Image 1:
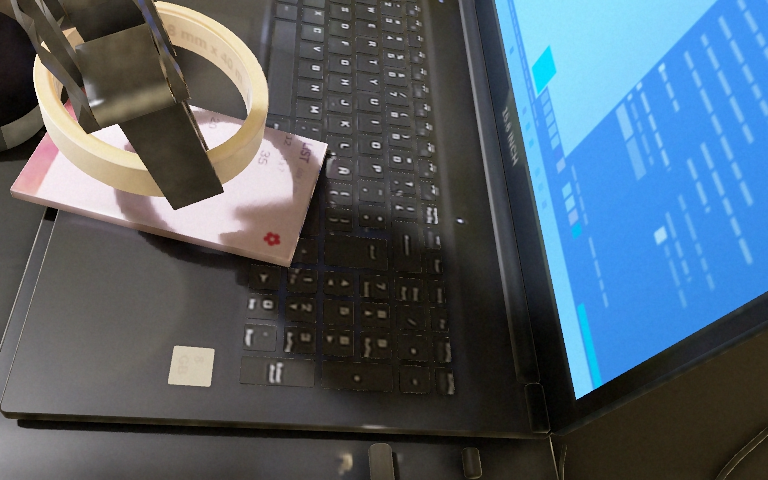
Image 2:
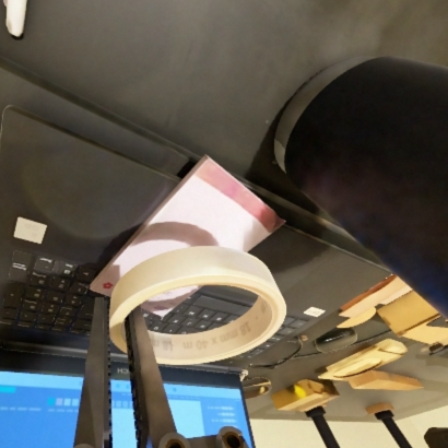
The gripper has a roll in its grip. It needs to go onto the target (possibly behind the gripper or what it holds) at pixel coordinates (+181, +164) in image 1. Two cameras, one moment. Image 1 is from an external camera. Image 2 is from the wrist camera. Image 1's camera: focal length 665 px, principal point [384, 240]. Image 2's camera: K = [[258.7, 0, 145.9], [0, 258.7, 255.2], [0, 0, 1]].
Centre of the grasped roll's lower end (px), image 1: [157, 108]
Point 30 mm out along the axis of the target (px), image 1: [180, 124]
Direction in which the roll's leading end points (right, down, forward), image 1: [-0.26, 0.48, 0.84]
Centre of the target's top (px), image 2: [180, 258]
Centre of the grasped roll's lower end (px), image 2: [189, 301]
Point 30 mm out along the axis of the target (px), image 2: [188, 288]
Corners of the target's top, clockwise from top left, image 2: [209, 155], [286, 222], [163, 317], [87, 289]
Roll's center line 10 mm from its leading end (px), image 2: [191, 315]
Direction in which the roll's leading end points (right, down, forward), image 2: [-0.02, -0.69, 0.72]
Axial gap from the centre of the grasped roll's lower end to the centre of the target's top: 49.5 mm
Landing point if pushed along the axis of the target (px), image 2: [174, 248]
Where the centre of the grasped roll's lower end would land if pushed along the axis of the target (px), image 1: [163, 177]
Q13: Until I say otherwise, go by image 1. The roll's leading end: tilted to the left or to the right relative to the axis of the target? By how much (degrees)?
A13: Left, 1°
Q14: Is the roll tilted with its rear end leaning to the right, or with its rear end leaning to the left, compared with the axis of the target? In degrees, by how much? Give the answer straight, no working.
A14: Right, 1°
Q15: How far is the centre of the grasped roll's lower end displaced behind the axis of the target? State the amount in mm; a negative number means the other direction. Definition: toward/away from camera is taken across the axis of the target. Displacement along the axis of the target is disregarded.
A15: -8.3
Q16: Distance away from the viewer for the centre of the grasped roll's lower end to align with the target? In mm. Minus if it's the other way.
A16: 8.3
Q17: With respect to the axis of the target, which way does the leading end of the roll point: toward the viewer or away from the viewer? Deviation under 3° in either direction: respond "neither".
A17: Away
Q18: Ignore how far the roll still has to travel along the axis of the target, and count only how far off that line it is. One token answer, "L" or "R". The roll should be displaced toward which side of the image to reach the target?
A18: R
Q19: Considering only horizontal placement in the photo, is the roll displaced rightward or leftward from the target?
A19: It's displaced leftward.
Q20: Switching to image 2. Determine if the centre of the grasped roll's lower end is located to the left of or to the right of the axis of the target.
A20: Left
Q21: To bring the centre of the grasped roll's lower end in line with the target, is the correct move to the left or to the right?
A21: Right
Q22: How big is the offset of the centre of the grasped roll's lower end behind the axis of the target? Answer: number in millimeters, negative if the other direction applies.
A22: -12.5
